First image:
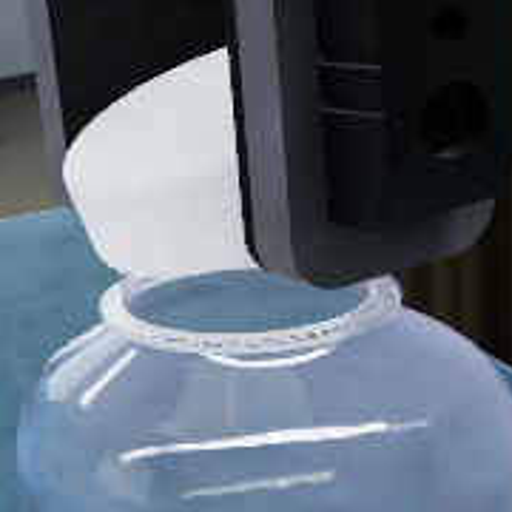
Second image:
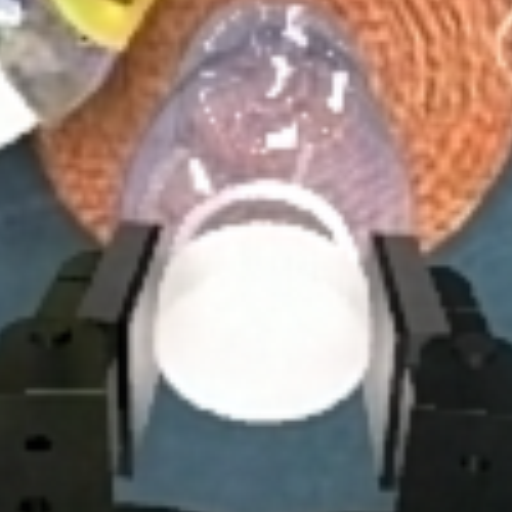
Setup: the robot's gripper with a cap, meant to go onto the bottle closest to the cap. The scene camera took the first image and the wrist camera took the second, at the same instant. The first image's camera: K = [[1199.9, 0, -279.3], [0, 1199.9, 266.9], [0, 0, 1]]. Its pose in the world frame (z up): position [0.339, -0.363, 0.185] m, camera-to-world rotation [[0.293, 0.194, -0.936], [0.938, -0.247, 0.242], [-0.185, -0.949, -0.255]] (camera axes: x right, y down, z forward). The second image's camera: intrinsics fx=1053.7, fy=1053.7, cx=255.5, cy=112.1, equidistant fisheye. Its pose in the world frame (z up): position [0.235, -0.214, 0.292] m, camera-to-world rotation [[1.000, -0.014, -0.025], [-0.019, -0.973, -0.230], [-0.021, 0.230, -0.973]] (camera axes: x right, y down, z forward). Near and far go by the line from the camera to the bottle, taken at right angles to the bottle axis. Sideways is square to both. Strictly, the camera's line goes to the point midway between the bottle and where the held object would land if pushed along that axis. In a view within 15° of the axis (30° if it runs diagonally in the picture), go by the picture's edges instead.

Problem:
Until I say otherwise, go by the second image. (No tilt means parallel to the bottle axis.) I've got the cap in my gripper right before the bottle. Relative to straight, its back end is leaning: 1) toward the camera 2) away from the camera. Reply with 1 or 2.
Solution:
2
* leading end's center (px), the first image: [236, 192]
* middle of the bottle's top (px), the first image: [242, 292]
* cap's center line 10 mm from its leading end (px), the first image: [200, 115]
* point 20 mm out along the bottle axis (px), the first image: [228, 115]
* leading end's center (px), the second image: [264, 302]
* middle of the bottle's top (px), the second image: [263, 273]
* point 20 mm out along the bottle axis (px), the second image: [261, 326]
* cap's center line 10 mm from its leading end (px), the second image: [262, 351]
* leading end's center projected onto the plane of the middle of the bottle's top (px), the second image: [265, 273]
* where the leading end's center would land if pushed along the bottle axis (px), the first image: [244, 292]
